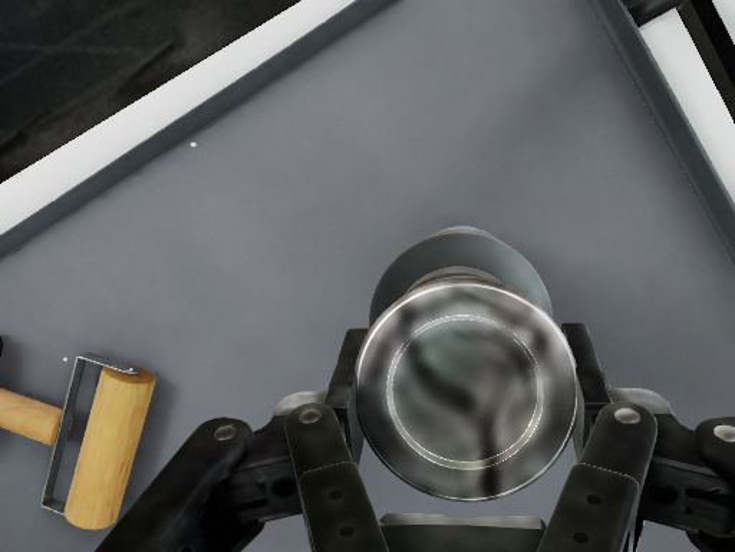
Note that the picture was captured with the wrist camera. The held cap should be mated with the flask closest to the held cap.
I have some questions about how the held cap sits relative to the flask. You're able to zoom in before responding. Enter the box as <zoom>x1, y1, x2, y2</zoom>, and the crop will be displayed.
<zoom>350, 210, 670, 530</zoom>
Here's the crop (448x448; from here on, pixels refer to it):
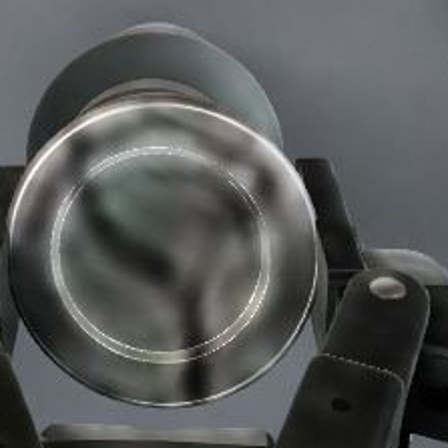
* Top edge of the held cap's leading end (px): (161, 91)
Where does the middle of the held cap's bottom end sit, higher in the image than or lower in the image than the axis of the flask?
Lower
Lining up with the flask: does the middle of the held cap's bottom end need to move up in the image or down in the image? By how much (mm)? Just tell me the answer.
Up, 2 mm
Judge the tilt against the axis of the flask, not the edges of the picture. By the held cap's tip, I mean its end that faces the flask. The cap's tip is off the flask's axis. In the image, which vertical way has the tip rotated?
Down
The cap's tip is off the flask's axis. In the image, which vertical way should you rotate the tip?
Up
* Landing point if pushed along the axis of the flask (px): (160, 202)
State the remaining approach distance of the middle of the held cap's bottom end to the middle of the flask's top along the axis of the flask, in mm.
Hard to tell from nearly end-on: probably 11 to 34 mm. A look from the side would settle it.
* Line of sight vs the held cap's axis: 11 degrees
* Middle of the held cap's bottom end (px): (159, 231)
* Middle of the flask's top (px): (150, 191)
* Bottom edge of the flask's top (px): (149, 294)
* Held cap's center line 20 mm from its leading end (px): (158, 251)
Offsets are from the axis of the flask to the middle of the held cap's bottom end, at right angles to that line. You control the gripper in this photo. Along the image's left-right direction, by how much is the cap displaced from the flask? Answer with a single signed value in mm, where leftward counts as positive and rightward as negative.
-2 mm
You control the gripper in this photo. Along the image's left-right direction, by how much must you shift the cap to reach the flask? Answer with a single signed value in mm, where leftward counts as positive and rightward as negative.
+2 mm
